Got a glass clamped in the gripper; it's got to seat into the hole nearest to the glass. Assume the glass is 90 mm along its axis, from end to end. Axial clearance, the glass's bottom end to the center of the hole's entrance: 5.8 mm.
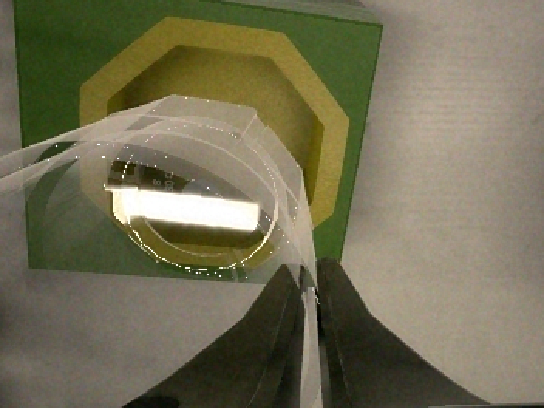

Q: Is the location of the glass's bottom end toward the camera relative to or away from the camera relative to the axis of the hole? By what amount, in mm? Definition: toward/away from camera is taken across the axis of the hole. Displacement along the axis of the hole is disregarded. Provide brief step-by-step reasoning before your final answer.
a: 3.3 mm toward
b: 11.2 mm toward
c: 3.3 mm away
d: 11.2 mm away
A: Leading end at (205, 191), hole at (215, 155)
Gap along the axis ≈ 5.8 mm
Pushed straight in, it lands at (206, 184)
Its miss has a component of 30.9 px away from the camera
Scale that way ≈ 2.76 px/mm
Offset = 30.9 / 2.76 = 11.2 mm
Answer: d
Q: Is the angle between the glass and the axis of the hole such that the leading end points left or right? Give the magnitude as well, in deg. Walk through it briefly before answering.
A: Leading end at (205, 191)
50 mm back along its center line: (167, 257)
If it were straight, that would be at (192, 270)
The difference has a component of 27.0 px left
At about 3.98 px/mm, that's 27.0 / 3.98 = 6.8 mm
Its back end leans asin(6.8 / 50) = 8° that way, so its leading end points right
Answer: 8 degrees right
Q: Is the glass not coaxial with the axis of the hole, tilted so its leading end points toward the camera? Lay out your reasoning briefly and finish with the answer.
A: Leading end at (205, 191)
50 mm back along its center line: (167, 257)
If it were straight, that would be at (192, 270)
The difference has a component of 8.4 px toward the camera
At about 3.33 px/mm, that's 8.4 / 3.33 = 2.5 mm
Its back end leans asin(2.5 / 50) = 3° that way, so its leading end points away from the camera
Answer: No
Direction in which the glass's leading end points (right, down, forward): [-0.01, -0.38, 0.93]
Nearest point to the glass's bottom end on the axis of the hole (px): (215, 161)
